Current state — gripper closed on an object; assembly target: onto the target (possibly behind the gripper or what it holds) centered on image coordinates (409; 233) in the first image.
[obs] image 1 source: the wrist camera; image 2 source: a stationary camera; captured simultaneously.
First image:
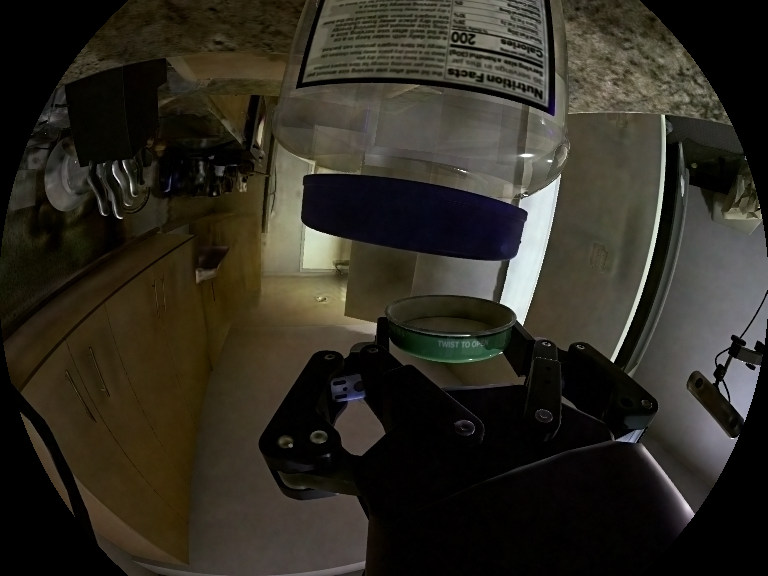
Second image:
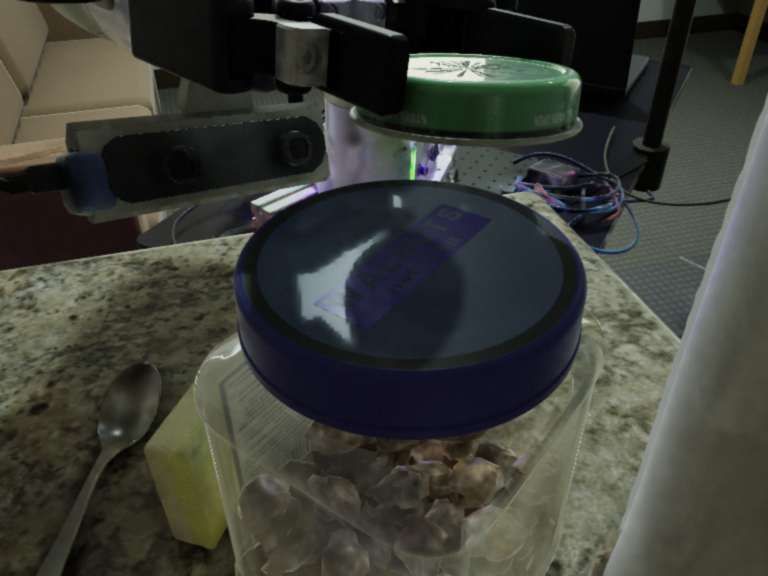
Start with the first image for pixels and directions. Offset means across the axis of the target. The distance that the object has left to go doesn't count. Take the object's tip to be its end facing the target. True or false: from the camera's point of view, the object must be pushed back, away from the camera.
True

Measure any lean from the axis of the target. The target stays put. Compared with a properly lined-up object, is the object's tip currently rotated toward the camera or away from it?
The tip is rotated 6° away from the camera.

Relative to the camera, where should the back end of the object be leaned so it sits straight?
Away from the camera

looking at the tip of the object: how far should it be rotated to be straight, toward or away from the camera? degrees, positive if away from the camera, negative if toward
-6°

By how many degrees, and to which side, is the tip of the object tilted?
10° to the left

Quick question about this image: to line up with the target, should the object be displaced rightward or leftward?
It should be displaced leftward.

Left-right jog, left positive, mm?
30 mm
